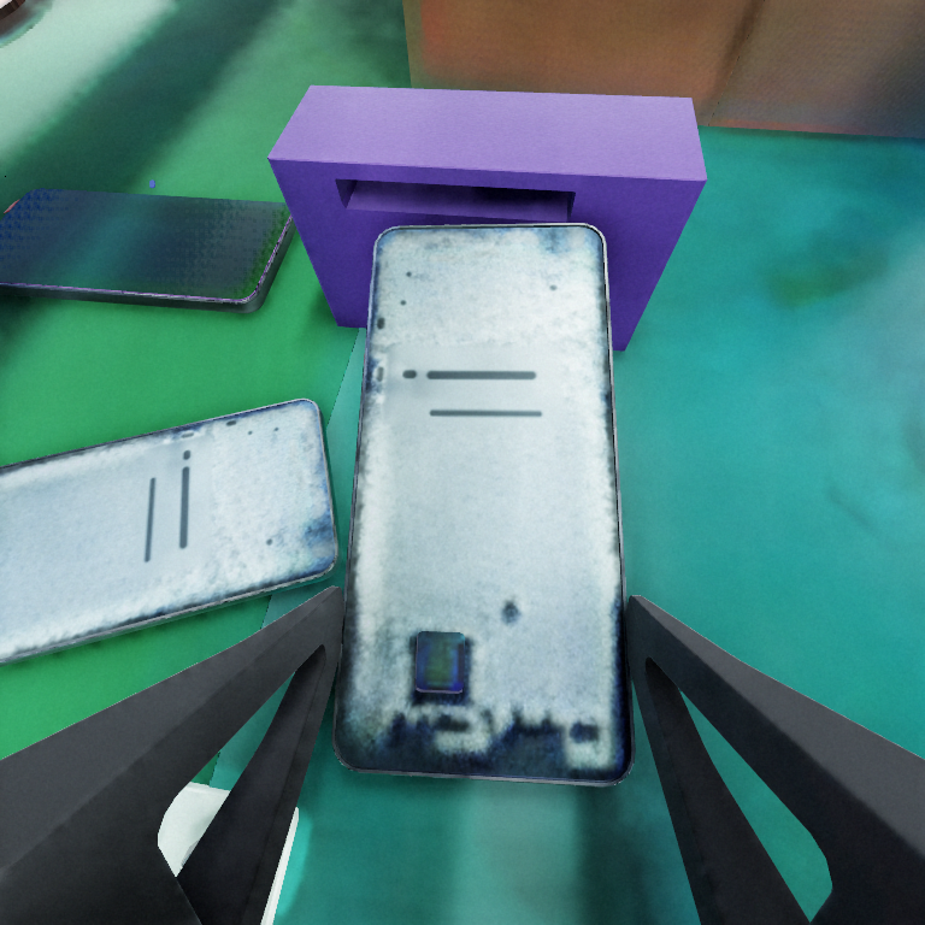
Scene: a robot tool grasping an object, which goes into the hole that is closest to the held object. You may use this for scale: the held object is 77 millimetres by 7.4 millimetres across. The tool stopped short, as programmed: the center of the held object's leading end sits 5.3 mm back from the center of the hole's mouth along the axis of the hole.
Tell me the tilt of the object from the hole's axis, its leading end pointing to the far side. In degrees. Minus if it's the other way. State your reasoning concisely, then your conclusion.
Leading end at (488, 231)
50 mm back along its center line: (486, 366)
If it were straight, that would be at (469, 343)
The difference has a component of 22.2 px to the far side
At about 2.21 px/mm, that's 22.2 / 2.21 = 10.0 mm
Its tail end leans asin(10.0 / 50) = 12° that way, so its leading end points to the near side
=> -12
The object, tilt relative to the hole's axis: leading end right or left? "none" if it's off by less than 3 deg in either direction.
left
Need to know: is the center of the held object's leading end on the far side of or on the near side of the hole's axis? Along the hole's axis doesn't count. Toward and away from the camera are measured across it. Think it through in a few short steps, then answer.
Leading end at (488, 231), hole at (452, 200)
Gap along the axis ≈ 5.3 mm
Pushed straight in, it lands at (490, 221)
Its miss has a component of 10.6 px to the far side
Scale that way ≈ 2.84 px/mm
Offset = 10.6 / 2.84 = 3.7 mm
=> far side
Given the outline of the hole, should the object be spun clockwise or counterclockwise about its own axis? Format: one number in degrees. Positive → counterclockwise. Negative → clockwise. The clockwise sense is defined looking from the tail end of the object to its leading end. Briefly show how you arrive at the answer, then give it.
Across its leading end, its midline runs from (389, 233) to (590, 230)
Matched to the hole, that would run from (389, 233) to (590, 230)
So it's rolled about 0°
=> 0
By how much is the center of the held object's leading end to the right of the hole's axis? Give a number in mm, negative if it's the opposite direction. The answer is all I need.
13.9
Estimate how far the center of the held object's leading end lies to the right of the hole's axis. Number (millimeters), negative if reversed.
13.9
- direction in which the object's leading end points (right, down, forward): [0.03, -0.98, 0.22]
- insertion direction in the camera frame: [0.14, -0.89, 0.43]
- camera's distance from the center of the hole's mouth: 16.4 cm
